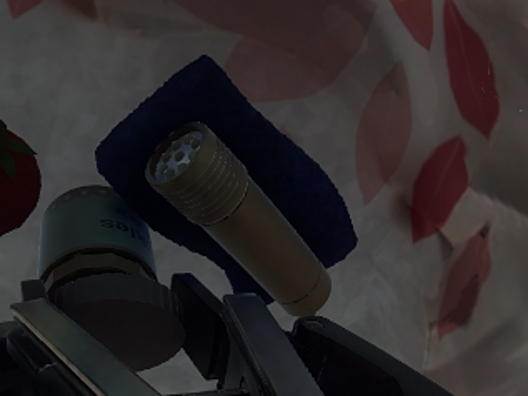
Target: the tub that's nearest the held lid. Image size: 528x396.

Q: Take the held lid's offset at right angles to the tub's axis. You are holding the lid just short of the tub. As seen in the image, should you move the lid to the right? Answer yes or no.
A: No

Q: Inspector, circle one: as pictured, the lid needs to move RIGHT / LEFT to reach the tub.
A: Left

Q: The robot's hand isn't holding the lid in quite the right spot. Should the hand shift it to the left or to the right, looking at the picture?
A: It should shift it to the left.

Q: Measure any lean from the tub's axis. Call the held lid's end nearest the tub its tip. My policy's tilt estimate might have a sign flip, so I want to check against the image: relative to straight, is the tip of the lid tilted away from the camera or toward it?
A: The tip is tilted toward the camera.

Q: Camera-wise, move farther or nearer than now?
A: Farther

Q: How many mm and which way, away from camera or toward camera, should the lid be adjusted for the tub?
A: 6.2 mm away from the camera.

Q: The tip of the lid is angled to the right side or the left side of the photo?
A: It is angled to the right side.

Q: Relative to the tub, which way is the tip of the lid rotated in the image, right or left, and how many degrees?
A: Right, 1.7 degrees
